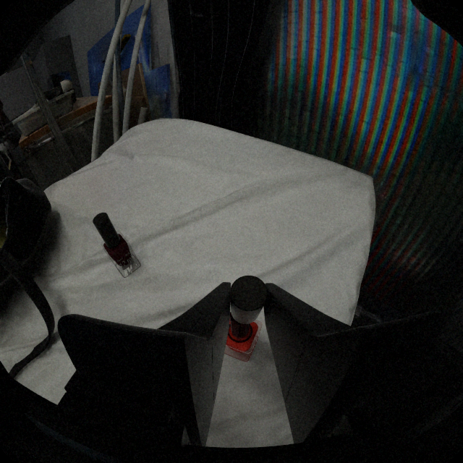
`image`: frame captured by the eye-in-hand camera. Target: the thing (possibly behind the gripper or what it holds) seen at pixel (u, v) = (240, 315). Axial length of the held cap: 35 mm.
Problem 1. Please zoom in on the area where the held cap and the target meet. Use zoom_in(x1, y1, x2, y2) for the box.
zoom_in(190, 250, 290, 350)
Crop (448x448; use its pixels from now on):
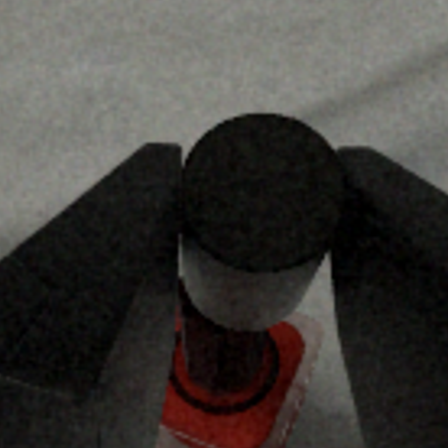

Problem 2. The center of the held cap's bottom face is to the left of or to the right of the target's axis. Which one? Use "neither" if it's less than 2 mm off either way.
right

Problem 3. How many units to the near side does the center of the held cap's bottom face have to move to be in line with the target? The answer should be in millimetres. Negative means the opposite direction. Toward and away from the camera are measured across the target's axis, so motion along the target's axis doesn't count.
2

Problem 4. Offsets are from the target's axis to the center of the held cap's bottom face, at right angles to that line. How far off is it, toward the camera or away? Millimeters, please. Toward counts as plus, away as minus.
-2 mm

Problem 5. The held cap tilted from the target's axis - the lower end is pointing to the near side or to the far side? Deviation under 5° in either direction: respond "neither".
far side

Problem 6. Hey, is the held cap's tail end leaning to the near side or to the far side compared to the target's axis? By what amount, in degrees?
near side, 10°

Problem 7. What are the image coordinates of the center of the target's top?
(223, 291)

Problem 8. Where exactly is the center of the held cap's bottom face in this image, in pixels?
(246, 268)

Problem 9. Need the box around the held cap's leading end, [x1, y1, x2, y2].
[182, 208, 310, 331]

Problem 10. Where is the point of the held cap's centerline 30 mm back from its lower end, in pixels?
(260, 202)

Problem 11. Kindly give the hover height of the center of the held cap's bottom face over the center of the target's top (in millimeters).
4 mm

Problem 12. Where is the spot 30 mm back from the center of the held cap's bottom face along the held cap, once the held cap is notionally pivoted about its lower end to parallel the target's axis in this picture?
(253, 158)

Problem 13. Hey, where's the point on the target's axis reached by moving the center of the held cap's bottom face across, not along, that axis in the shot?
(223, 281)

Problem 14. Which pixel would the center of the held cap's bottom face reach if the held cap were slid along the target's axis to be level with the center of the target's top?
(246, 279)

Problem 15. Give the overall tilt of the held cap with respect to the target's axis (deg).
10°

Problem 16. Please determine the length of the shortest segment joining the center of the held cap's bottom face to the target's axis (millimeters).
4 mm
